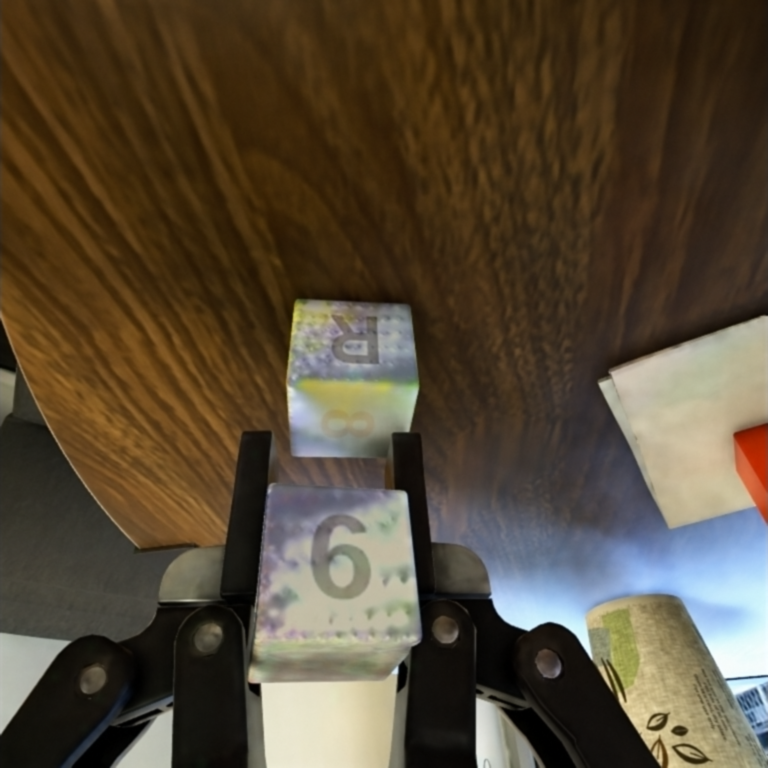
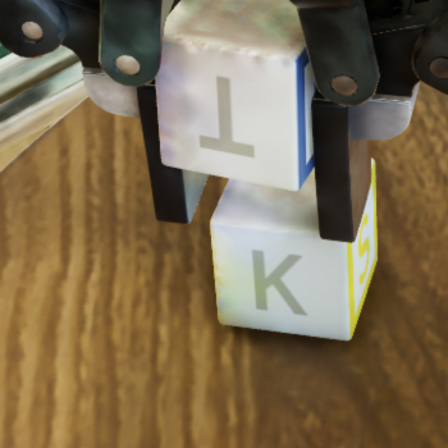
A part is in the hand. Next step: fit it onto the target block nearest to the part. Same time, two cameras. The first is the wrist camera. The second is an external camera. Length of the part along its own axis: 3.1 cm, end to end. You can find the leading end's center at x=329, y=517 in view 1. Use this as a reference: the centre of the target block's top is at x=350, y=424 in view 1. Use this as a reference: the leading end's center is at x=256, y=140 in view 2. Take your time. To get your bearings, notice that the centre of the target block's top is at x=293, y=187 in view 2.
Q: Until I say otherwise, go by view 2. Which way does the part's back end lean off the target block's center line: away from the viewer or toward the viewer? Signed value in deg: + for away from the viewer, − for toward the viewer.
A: 0
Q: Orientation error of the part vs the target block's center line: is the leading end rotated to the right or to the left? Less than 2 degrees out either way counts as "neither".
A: neither
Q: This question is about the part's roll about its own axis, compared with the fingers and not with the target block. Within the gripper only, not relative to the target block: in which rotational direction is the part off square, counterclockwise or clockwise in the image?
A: Clockwise
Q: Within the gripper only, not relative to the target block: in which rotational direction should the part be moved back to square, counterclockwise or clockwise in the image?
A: Counterclockwise
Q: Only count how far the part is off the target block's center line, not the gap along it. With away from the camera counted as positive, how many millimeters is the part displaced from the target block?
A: -9.0 mm
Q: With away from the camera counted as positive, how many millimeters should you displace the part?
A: 9.0 mm
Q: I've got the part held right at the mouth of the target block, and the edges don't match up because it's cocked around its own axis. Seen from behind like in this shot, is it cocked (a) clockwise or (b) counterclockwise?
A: a
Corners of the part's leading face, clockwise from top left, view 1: x=268, y=479, x=408, y=488, x=378, y=548, x=260, y=543
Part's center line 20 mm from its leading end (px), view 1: x=328, y=607
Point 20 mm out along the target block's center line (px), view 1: x=351, y=499
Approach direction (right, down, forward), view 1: [-0.05, -0.75, 0.66]
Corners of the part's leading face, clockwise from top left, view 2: x=217, y=88, x=350, y=114, x=298, y=195, x=159, y=166
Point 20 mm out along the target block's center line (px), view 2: x=290, y=108
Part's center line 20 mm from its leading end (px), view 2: x=252, y=56
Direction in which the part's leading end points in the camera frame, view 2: [0.04, 0.80, 0.60]
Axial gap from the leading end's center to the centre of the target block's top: 18.9 mm
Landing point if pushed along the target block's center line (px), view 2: x=260, y=214
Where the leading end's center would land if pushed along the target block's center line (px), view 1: x=330, y=449
